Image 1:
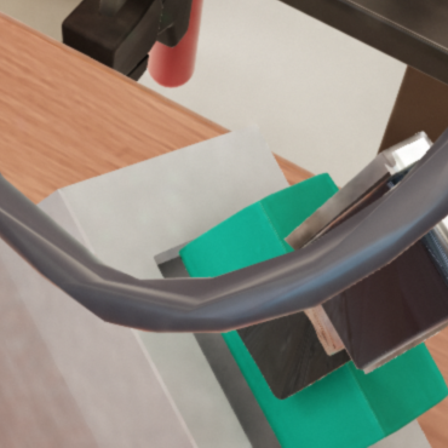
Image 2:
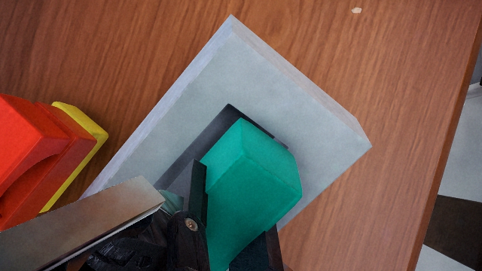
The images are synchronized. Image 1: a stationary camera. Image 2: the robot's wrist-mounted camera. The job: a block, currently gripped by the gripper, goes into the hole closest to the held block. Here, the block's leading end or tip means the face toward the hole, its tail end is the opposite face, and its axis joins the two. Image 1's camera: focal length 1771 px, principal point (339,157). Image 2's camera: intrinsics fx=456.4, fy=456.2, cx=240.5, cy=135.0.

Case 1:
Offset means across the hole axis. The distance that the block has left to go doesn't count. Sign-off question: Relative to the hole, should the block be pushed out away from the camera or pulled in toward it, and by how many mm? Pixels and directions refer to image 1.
In toward the camera, 5.6 mm
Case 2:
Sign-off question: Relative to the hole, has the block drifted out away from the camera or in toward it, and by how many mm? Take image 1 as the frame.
Out away from the camera, 5.6 mm
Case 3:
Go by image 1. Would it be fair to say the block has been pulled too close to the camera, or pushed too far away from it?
pushed
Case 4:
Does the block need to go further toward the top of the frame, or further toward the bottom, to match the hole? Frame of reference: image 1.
Further toward the bottom
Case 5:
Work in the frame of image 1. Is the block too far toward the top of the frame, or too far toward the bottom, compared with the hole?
Too far toward the top
